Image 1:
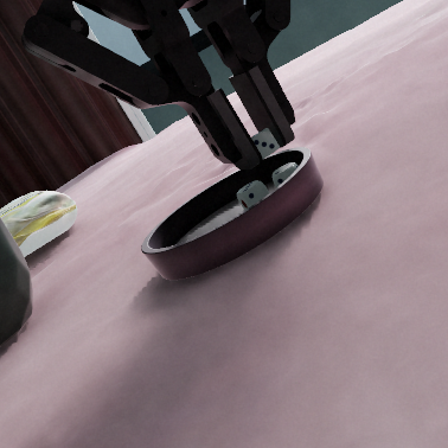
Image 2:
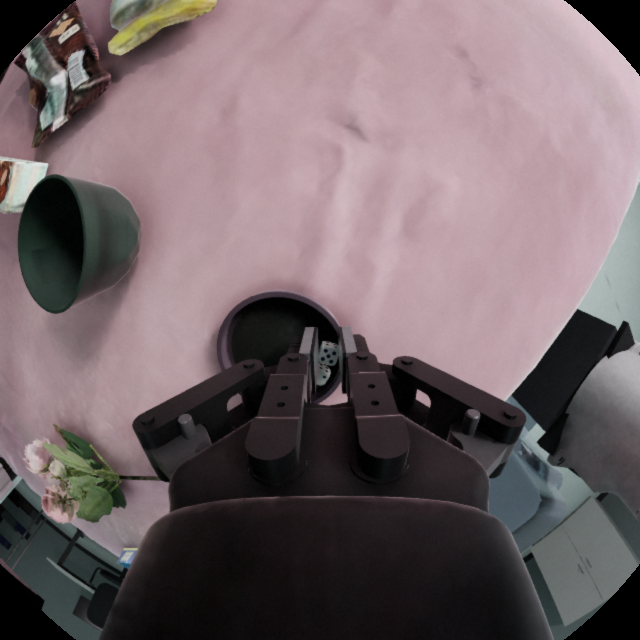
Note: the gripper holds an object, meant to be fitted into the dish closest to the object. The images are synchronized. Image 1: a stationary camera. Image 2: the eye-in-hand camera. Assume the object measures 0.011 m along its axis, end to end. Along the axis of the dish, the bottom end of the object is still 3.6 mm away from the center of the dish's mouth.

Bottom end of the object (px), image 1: (270, 153)
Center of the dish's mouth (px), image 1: (225, 197)
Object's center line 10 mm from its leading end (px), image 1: (258, 135)
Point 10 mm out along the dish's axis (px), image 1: (213, 177)
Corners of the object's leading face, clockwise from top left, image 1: (260, 159), (279, 146), (280, 148), (260, 161)
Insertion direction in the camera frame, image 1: [0.48, 0.84, 0.25]
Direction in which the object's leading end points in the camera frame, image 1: [0.54, 0.83, 0.13]
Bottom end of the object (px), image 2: (328, 350)
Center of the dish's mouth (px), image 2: (280, 357)
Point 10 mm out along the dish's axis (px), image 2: (277, 365)
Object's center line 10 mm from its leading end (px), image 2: (328, 355)
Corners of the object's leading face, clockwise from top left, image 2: (322, 339), (340, 344), (334, 361), (317, 355)
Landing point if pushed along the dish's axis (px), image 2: (328, 347)
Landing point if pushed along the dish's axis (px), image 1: (274, 160)
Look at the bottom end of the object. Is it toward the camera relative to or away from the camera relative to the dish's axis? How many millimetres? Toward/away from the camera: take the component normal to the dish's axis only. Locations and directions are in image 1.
Away, 14.8 mm
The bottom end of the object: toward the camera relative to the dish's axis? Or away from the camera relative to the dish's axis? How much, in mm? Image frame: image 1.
Away, 14.8 mm
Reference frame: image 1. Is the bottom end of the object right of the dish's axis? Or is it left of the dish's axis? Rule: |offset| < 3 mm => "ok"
Right
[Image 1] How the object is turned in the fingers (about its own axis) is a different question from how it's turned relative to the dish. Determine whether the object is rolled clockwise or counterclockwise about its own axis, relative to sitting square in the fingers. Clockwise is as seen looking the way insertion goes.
Clockwise
